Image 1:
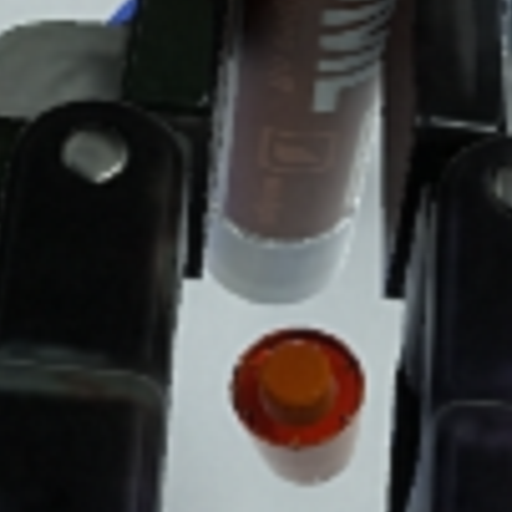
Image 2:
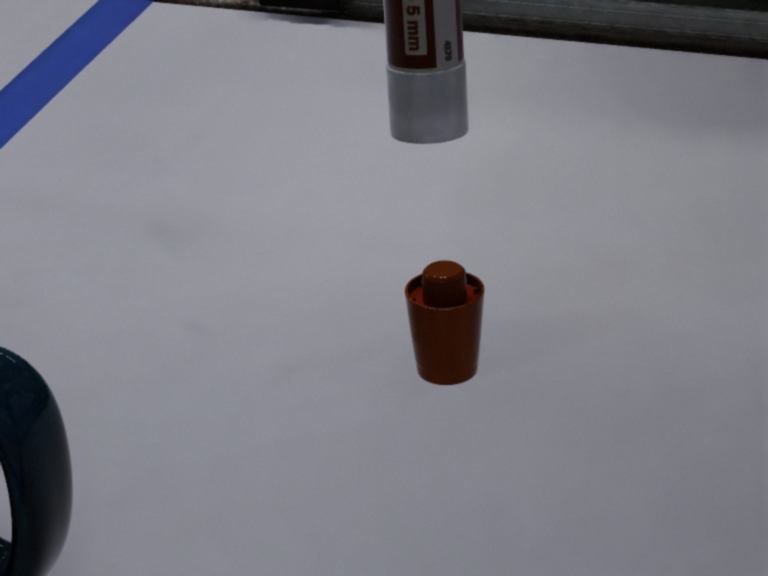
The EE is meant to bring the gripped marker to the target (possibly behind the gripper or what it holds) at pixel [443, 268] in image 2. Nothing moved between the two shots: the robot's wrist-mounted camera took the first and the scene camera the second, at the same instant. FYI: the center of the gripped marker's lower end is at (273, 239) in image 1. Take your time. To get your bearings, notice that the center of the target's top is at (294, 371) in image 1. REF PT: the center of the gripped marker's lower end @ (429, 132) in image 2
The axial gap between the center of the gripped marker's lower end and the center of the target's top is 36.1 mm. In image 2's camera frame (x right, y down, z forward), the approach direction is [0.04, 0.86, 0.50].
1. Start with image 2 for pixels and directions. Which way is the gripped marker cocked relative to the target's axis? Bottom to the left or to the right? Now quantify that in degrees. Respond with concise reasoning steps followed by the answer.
Bottom at (429, 132)
20 mm back along its center line: (424, 47)
If it were straight, that would be at (426, 52)
The difference has a component of 1.7 px to the left
At about 4.46 px/mm, that's 1.7 / 4.46 = 0.4 mm
Its top leans asin(0.4 / 20) = 1° that way, so its bottom points to the right
Final answer: 1° right

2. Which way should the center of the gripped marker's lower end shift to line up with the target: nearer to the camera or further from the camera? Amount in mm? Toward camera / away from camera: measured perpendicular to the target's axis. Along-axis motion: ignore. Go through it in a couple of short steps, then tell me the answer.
Image 2: bottom at (429, 132), target at (443, 268)
Image 1: bottom at (273, 239), target at (294, 371)
Let g be the gap along the axis, d the offset away from image 2's camera, and s the offset to the right in image 2
s ≈ -2.1 mm
In image 2 it looks 31.2 mm out along the axis: 0.87 g + 0.49 d = 31.2
In image 1 it looks 0.5 mm across the axis (right is positive): 0.9 d - 0.44 s = 0.5
Solving: g = 36.1 mm, d = -0.5 mm
Final answer: 0.5 mm further

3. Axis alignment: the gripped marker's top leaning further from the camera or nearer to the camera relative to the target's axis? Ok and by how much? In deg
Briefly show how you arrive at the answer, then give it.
Bottom at (429, 132)
20 mm back along its center line: (424, 47)
If it were straight, that would be at (426, 52)
The difference has a component of 5.7 px further from the camera
At about 1.85 px/mm, that's 5.7 / 1.85 = 3.1 mm
Its top leans asin(3.1 / 20) = 9° that way, so its bottom points nearer to the camera
Final answer: 9° further
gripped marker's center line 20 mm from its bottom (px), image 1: (285, 159)
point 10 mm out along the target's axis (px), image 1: (288, 342)
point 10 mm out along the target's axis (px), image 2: (442, 231)
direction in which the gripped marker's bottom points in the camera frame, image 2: [0.06, 0.93, 0.36]
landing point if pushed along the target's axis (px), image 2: (435, 270)
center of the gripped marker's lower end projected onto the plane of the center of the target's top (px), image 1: (295, 357)

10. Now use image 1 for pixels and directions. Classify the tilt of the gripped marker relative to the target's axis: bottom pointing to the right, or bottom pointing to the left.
left
